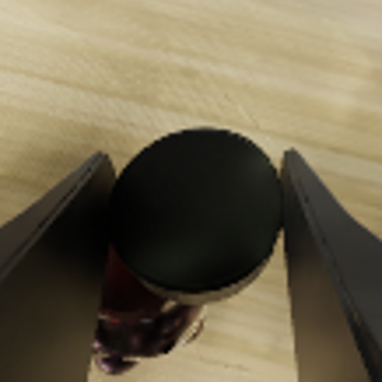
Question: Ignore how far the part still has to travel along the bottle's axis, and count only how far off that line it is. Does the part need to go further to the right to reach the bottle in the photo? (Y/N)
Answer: N
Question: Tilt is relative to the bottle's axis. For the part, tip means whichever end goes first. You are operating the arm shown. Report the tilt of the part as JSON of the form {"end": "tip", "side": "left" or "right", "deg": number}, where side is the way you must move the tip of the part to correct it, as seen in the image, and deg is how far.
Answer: {"end": "tip", "side": "left", "deg": 8}
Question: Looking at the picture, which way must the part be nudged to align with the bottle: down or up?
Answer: Down
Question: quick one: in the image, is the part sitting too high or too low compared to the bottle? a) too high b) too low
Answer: a
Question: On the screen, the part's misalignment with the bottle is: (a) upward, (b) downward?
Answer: (a) upward
